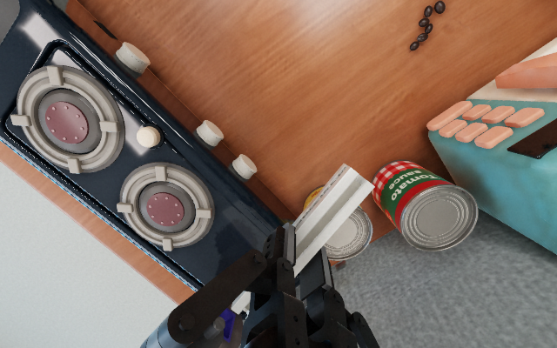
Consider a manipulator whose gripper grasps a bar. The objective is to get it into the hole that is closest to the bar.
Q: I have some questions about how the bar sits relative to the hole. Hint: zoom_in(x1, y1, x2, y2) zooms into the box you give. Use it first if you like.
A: zoom_in(170, 248, 270, 348)
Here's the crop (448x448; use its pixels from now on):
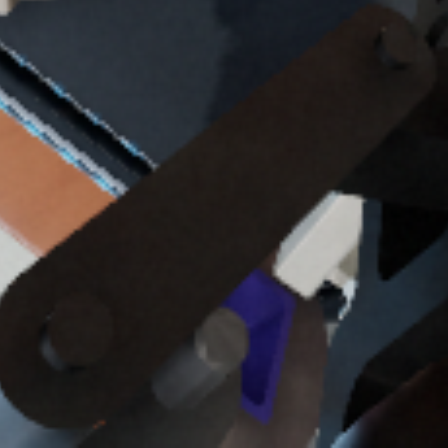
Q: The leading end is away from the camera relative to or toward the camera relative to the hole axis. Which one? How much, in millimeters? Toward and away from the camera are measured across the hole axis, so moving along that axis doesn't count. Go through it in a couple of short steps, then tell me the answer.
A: Leading end at (335, 263), hole at (231, 319)
Gap along the axis ≈ 32.1 mm
Pushed straight in, it lands at (211, 355)
Its miss has a component of 34.7 px toward the camera
Scale that way ≈ 4.12 px/mm
Offset = 34.7 / 4.12 = 8.4 mm
Final answer: toward, 8.4 mm
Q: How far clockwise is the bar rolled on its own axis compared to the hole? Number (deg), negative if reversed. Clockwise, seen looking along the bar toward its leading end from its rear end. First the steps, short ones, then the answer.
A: Across its leading end, its midline runs from (286, 229) to (384, 298)
Matched to the hole, that would run from (285, 233) to (385, 292)
So it's rolled about 6° clockwise
Final answer: 6
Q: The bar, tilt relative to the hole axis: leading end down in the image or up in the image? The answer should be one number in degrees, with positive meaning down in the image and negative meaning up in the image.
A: 11
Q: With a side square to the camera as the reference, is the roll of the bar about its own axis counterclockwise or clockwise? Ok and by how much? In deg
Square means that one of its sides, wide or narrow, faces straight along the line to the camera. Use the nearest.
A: counterclockwise, 19°
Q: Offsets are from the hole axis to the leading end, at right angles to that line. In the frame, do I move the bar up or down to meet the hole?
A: up
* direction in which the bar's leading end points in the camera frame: [-0.61, 0.77, 0.17]
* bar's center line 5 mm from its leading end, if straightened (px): (356, 248)
